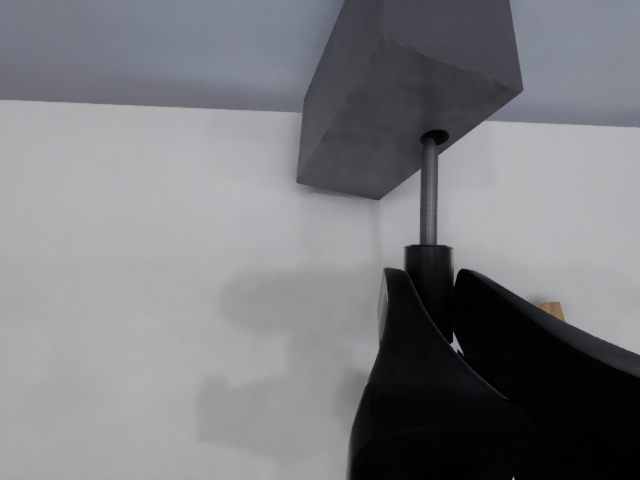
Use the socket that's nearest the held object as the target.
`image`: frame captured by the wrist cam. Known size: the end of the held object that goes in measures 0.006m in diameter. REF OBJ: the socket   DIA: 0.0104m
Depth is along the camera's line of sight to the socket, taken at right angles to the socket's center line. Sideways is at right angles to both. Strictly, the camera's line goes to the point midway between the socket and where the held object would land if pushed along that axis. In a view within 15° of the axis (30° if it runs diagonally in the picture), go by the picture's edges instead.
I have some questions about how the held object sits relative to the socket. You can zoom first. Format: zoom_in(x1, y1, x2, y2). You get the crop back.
zoom_in(390, 100, 520, 230)
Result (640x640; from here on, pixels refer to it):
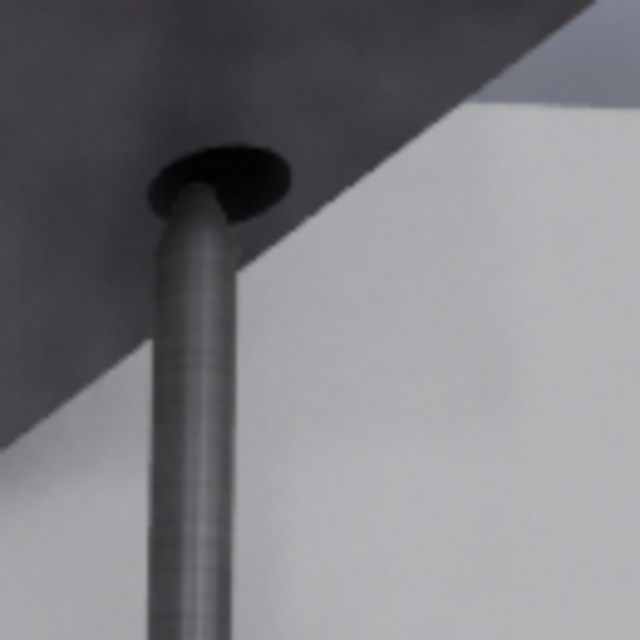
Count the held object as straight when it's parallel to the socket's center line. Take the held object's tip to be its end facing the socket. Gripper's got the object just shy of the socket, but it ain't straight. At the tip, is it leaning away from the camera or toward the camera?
Toward
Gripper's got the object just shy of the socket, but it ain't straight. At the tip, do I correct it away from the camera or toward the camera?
Away
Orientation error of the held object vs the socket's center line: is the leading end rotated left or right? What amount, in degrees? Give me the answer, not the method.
Right, 3°
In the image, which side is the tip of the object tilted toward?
Right
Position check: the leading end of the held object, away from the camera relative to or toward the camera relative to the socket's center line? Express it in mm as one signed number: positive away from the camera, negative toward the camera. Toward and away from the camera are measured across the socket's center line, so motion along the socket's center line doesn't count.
-2
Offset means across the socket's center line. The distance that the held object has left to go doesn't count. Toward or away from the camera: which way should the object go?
Away from the camera
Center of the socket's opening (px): (218, 188)
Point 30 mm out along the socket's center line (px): (237, 554)
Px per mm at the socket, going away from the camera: 7.7
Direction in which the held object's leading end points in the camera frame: [0.04, -1.00, 0.07]
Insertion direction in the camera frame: [0.06, -0.95, 0.29]
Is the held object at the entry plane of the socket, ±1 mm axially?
Yes
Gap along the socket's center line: 1 mm
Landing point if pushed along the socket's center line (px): (196, 177)
